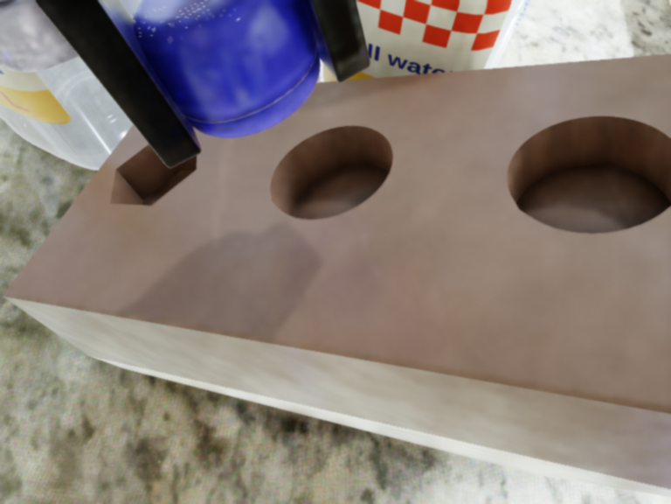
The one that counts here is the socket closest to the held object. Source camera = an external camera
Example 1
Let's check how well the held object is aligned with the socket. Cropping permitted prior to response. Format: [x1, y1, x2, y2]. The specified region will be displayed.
[140, 0, 530, 390]
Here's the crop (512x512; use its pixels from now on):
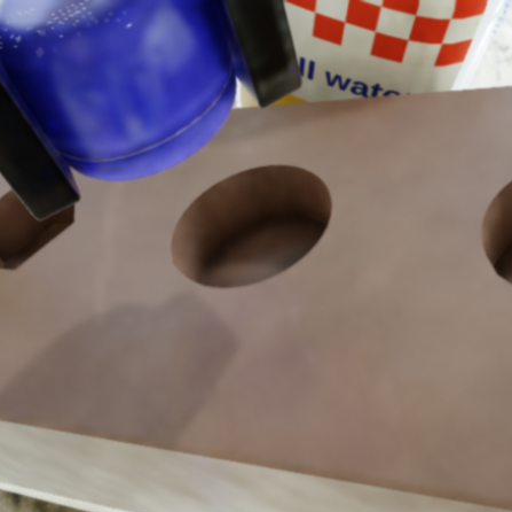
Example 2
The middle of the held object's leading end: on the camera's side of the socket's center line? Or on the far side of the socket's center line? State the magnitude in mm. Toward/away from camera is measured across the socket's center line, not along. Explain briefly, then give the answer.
Leading end at [151, 120], socket at [248, 222]
Gap along the axis ≈ 29.1 mm
Pushed straight in, it lands at [218, 249]
Its miss has a component of 10.7 px towards the camera
Scale that way ≈ 3.42 px/mm
Offset = 10.7 / 3.42 = 3.1 mm
So: Camera's side, 3.1 mm
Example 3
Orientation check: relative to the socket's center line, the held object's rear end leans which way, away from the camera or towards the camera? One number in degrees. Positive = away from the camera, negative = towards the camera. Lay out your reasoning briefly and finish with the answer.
If it were straight, the held object would be seen about 62° from end-on
It's seen about 59° from end-on
Its rear end leans 62 - 59 = 3° towards the camera, so its leading end points away from the camera
So: -3
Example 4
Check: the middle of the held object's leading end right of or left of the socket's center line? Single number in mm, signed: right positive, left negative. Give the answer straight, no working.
-7.3
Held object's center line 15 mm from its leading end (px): [107, 32]
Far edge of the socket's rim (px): [225, 177]
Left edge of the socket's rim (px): [171, 260]
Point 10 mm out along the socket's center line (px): [230, 182]
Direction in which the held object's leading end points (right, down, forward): [0.29, 0.58, 0.76]
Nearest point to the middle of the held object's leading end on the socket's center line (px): [188, 90]
